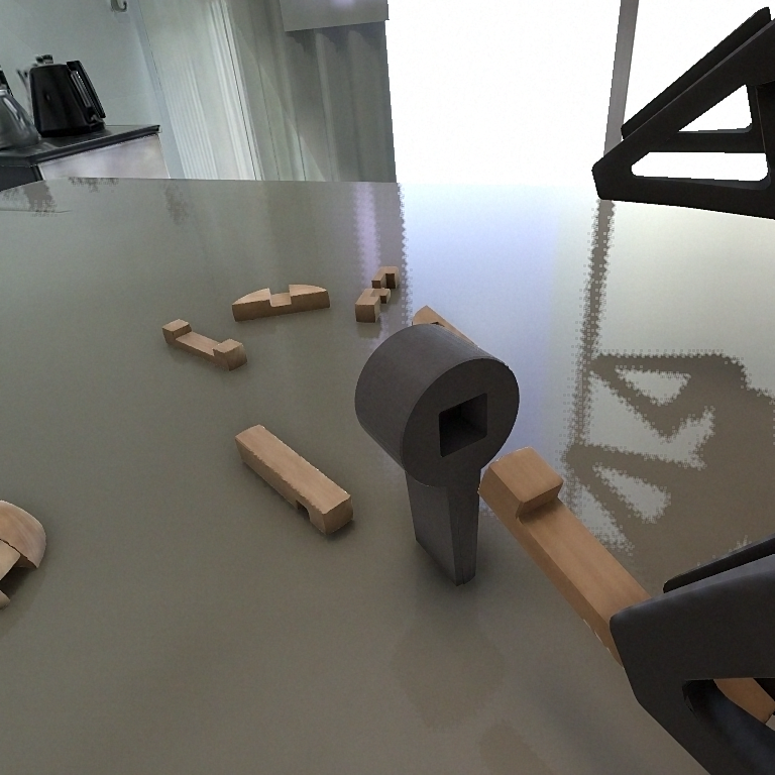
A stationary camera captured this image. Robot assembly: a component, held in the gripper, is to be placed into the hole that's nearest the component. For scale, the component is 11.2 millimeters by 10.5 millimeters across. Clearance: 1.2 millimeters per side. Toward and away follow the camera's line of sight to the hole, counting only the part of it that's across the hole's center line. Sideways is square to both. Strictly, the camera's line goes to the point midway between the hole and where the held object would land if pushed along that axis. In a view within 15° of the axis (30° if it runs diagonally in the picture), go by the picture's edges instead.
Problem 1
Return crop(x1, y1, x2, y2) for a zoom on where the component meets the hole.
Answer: crop(300, 280, 640, 620)
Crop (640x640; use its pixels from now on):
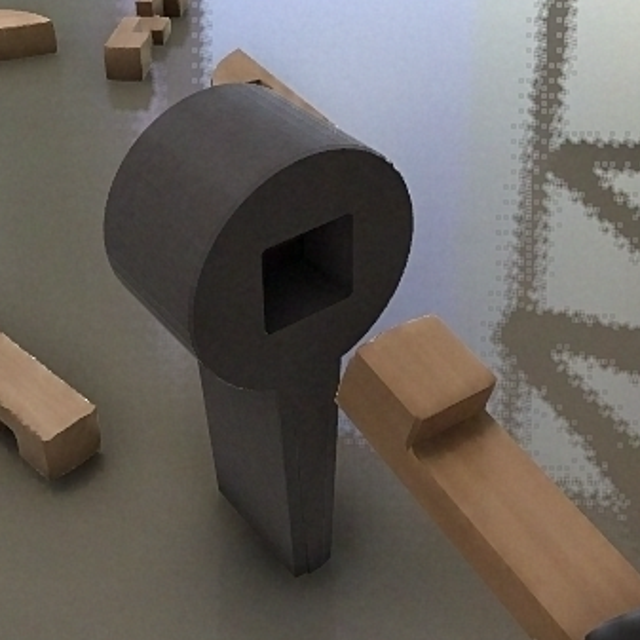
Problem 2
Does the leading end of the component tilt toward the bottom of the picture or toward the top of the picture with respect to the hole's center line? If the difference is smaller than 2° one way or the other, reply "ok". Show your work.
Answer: Leading end at (377, 350)
30 mm back along its center line: (577, 573)
If it were straight, that would be at (596, 526)
The difference has a component of 50.4 px toward the bottom of the picture
At about 10.84 px/mm, that's 50.4 / 10.84 = 4.6 mm
Its tail end leans asin(4.6 / 30) = 9° that way, so its leading end points toward the top of the picture
Answer: up
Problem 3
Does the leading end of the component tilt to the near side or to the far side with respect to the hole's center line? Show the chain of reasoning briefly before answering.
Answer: If it were straight, the component would be seen about 55° from end-on
It's seen about 66° from end-on
Its tail end leans 66 - 55 = 11° to the far side, so its leading end points to the near side
Answer: near side
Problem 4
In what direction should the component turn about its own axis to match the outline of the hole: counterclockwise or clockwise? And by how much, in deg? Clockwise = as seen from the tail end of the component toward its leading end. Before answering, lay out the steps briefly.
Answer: Across its leading end, its midline runs from (337, 368) to (415, 333)
Matched to the hole, that would run from (337, 370) to (416, 331)
So it's rolled about 3° clockwise
Answer: counterclockwise, 3°
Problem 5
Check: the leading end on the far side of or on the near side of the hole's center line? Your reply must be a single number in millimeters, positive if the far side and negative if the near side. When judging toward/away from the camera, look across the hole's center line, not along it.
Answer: -1.5
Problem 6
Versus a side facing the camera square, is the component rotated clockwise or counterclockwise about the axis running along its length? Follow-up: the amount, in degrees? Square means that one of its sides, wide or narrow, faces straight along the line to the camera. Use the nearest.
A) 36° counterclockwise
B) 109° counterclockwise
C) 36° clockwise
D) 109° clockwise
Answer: C
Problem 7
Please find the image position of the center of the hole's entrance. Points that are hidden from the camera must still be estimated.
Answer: (308, 274)
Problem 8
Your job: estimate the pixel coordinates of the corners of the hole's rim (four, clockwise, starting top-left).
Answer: (260, 251), (352, 211), (352, 295), (265, 336)
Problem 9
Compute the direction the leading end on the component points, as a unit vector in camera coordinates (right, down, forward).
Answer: [-0.51, -0.62, 0.60]
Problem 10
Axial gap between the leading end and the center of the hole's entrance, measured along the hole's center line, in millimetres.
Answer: 15.8 mm
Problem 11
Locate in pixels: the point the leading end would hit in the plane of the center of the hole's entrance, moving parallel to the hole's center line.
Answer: (292, 282)
